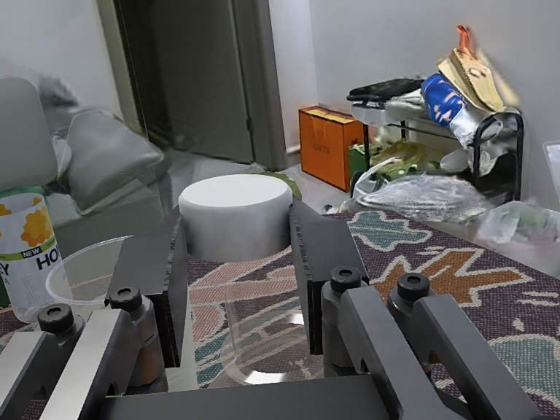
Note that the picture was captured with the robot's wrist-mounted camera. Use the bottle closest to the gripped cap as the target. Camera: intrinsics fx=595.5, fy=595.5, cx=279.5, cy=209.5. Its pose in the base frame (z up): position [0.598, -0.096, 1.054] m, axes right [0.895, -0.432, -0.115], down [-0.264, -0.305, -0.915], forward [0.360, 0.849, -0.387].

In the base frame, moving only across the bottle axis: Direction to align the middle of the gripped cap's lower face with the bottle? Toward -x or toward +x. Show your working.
Move to the right ≈ 8.3 mm, along [0.94, -0.34, 0.00]
Move further from the camera ≈ -13.1 mm, along [0.34, 0.94, 0.00]
x: 8.3 × 0.94 + -13.1 × 0.34 = 3.3 mm
Answer: +x
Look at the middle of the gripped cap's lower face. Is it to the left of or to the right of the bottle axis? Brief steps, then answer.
Leading end at (239, 239), bottle at (282, 341)
Gap along the axis ≈ 28.7 mm
Pushed straight on, it lands at (252, 321)
Its miss has a component of 27.4 px to the left
Scale that way ≈ 3.31 px/mm
Offset = 27.4 / 3.31 = 8.3 mm
Answer: left
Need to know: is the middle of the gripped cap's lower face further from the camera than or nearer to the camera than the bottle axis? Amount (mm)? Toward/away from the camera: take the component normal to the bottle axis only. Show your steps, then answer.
Leading end at (239, 239), bottle at (282, 341)
Gap along the axis ≈ 28.7 mm
Pushed straight on, it lands at (252, 321)
Its miss has a component of 24.6 px further from the camera
Scale that way ≈ 1.88 px/mm
Offset = 24.6 / 1.88 = 13.1 mm
Answer: further, 13.1 mm
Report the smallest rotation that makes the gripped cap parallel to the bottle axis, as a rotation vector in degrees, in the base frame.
[1, -5, 0]
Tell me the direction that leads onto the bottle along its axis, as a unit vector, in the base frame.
[0.00, 0.00, -1.00]
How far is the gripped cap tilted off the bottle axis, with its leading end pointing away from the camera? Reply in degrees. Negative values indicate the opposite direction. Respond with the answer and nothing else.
-3
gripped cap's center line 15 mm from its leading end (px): (235, 190)
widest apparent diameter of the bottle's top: 126 px
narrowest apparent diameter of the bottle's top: 75 px
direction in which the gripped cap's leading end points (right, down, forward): [0.05, 0.94, 0.34]
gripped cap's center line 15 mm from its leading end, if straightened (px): (231, 192)
